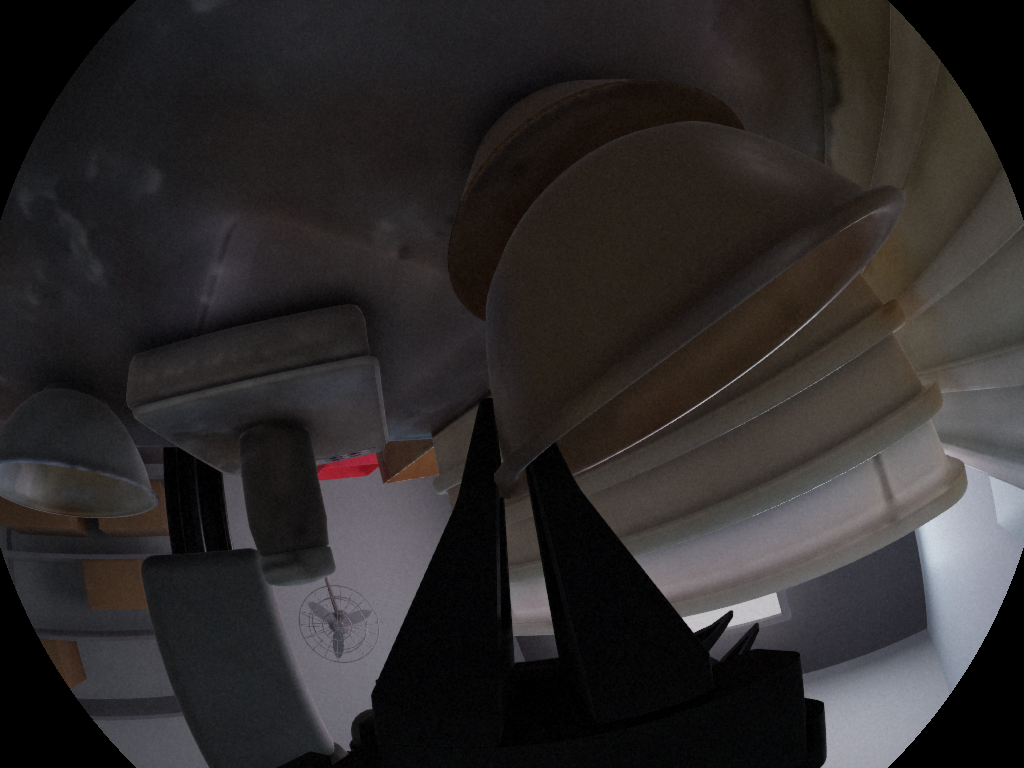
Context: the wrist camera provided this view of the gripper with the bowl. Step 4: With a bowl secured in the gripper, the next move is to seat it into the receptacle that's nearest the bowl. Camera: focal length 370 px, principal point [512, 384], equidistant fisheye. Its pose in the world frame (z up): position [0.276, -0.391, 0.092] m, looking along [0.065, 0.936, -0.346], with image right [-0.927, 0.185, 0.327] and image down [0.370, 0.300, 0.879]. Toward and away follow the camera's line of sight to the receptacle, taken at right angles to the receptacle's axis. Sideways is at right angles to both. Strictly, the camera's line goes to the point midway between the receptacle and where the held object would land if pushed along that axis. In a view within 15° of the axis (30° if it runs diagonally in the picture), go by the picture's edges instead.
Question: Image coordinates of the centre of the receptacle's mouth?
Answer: [616, 233]

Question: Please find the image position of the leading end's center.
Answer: [622, 246]

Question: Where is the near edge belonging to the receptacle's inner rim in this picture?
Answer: [532, 123]

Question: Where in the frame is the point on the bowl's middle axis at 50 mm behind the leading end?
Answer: [708, 359]

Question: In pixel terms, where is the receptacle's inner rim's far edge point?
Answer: [652, 290]

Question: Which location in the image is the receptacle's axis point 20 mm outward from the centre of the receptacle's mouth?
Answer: [640, 270]

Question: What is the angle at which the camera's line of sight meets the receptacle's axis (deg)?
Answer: 56°

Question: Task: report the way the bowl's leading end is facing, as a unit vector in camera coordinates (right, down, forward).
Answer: [-0.44, -0.83, 0.35]

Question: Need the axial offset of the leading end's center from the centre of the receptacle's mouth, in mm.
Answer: 13 mm

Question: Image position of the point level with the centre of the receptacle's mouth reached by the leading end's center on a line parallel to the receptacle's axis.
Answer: [606, 221]

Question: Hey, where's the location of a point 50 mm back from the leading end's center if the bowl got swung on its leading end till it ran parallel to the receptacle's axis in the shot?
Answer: [693, 367]

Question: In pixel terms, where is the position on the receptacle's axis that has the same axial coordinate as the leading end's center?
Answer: [632, 257]

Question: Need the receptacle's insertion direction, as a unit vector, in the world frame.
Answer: [0.00, 0.00, -1.00]

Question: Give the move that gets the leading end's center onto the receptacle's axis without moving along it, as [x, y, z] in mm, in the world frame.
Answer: [-4.8, 9.2, 0.0]

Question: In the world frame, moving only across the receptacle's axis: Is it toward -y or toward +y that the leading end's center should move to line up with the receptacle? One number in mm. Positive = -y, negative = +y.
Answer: -9

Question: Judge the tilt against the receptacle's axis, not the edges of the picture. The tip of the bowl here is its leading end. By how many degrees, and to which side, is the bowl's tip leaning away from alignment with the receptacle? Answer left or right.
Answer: 6 degrees, left

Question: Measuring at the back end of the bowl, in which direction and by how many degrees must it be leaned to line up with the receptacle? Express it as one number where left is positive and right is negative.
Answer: +6°

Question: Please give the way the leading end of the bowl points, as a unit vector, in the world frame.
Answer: [0.12, 0.00, -0.99]

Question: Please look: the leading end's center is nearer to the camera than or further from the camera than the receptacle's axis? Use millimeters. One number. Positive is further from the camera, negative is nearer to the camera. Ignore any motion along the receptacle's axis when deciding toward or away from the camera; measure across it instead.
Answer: -10

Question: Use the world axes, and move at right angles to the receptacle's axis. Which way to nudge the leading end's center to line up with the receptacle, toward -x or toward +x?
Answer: -x
